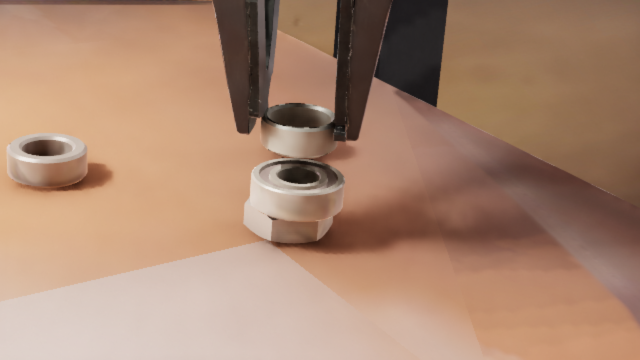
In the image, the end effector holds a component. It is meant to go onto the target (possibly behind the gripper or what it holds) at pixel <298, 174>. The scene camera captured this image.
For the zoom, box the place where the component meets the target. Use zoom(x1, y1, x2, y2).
zoom(200, 100, 360, 260)
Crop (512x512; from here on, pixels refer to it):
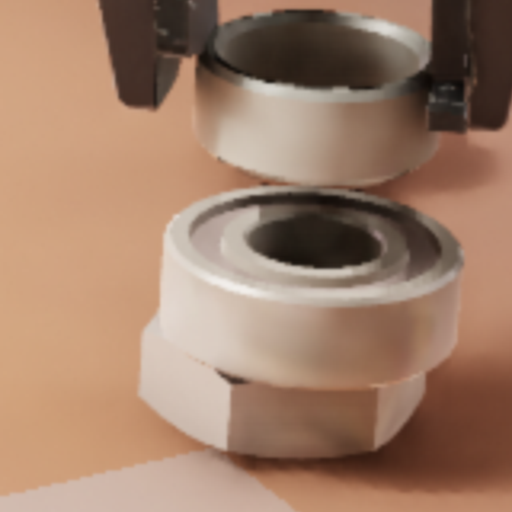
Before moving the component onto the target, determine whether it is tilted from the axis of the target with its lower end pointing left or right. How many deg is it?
Left, 0.1°
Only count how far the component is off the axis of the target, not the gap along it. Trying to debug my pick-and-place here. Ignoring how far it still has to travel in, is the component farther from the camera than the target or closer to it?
Farther
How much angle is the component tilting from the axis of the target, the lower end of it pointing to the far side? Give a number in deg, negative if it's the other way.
1.2
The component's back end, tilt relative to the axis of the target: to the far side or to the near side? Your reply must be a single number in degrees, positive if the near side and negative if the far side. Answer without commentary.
1.2
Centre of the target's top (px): [314, 238]
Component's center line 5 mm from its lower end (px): [320, 75]
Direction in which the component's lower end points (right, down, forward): [-0.07, 0.91, 0.40]
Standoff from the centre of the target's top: 0.0068 m
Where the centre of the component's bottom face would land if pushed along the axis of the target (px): [310, 230]
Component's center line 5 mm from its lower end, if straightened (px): [320, 75]
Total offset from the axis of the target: 0.0015 m
